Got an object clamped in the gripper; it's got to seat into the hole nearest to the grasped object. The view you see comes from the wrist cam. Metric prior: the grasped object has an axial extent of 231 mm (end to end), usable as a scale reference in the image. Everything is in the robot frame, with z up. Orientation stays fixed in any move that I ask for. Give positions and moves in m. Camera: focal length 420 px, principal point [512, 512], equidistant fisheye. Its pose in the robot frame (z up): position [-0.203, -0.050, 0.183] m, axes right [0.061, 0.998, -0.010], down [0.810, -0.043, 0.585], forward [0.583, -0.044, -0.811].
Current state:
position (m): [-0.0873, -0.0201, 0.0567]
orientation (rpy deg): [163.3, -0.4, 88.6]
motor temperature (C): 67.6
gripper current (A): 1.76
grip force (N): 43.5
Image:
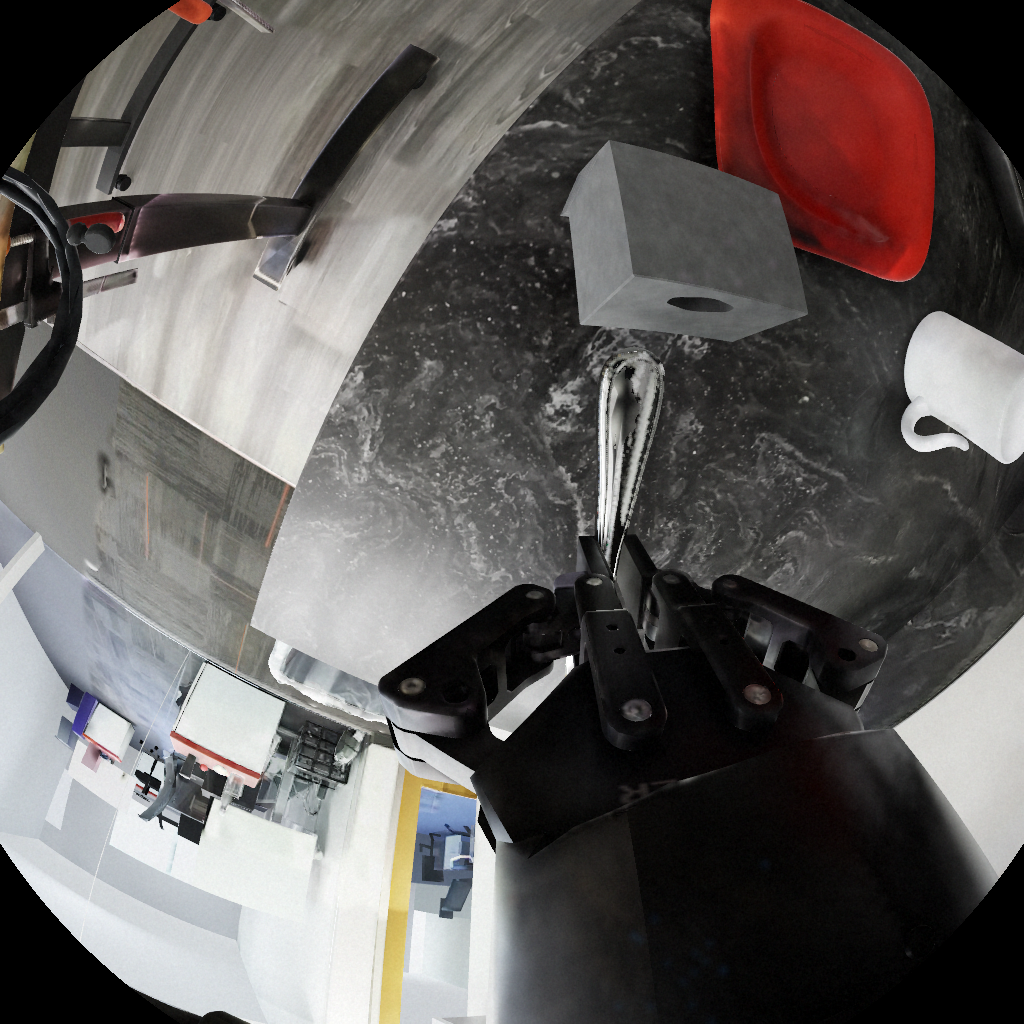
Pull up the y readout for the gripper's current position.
-0.0201
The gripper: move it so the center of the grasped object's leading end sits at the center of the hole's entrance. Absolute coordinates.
[-0.1010, 0.0018, 0.0520]
